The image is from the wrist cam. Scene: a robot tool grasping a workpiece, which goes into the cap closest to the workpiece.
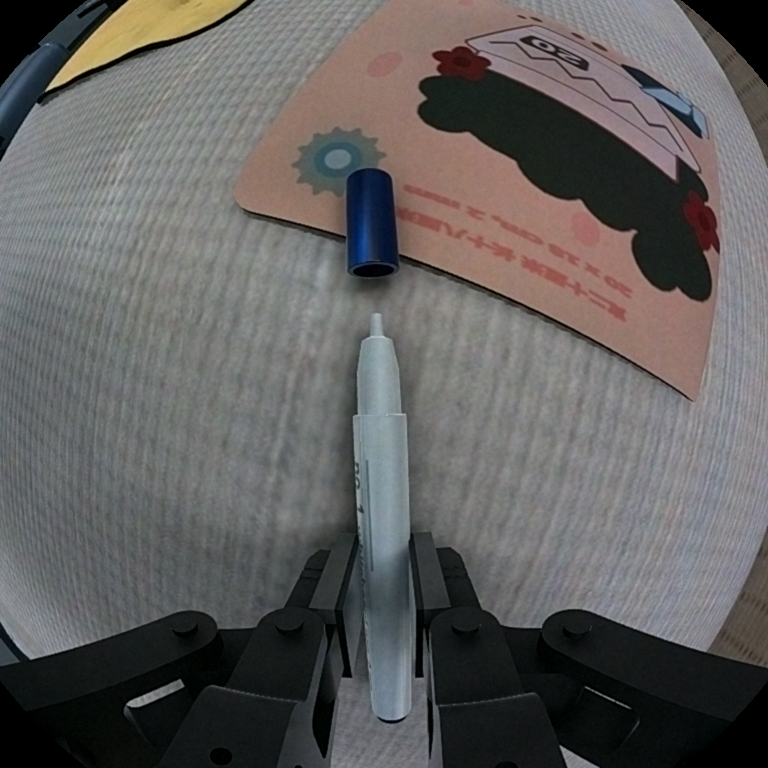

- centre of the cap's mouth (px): [373, 271]
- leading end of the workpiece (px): [376, 314]
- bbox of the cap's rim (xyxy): [352, 264, 394, 277]
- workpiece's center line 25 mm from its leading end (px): [379, 409]
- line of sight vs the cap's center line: 71 degrees
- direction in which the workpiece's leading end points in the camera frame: [-0.04, -1.00, 0.07]
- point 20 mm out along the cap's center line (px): [377, 341]
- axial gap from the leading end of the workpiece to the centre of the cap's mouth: 13.1 mm
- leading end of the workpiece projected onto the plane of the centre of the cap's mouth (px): [373, 268]
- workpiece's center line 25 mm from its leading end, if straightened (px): [381, 409]
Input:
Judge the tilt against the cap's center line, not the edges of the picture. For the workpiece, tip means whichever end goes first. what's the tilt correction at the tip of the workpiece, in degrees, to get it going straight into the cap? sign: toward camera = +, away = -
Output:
+5°
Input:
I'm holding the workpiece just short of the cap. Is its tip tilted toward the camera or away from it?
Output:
Away from the camera.
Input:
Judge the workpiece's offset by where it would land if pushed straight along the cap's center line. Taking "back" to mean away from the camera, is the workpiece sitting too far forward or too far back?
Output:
too far forward
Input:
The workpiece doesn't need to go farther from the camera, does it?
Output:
Yes, it does.
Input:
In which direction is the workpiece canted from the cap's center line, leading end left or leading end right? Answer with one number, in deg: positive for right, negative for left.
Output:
1
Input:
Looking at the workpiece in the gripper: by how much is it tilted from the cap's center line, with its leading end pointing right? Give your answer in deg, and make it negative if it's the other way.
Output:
1
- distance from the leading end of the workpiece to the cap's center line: 2.3 mm
